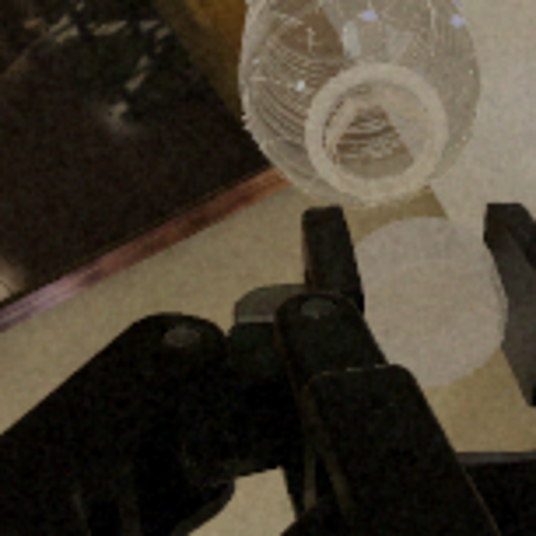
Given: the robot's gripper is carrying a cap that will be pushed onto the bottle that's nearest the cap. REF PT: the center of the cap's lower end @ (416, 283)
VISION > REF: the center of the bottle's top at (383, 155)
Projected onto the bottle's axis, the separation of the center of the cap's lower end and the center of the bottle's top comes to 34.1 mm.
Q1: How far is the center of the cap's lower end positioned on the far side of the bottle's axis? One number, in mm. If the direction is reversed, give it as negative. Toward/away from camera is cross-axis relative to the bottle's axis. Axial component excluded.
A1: 12
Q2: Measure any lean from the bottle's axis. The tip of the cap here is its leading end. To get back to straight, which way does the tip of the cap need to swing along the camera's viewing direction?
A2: Away from the camera
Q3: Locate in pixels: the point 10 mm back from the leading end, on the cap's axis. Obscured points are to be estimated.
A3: (425, 317)
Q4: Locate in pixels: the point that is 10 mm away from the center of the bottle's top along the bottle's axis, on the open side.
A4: (388, 174)
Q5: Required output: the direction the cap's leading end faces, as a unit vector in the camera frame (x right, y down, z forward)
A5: [-0.02, -0.50, 0.87]
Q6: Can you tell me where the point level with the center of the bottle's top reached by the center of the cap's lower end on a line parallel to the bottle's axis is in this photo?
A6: (394, 203)
